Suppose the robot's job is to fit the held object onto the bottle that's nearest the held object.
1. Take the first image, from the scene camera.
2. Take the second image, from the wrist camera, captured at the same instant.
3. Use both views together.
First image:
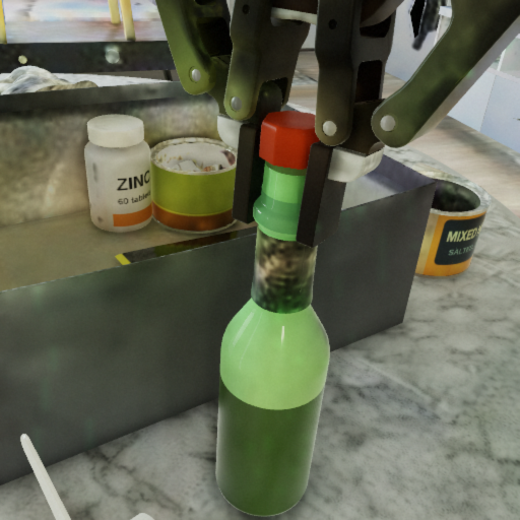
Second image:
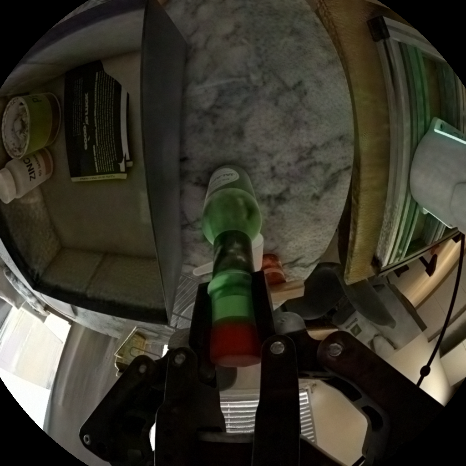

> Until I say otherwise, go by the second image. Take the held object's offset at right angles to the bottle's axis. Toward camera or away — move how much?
1.8 mm toward the camera.
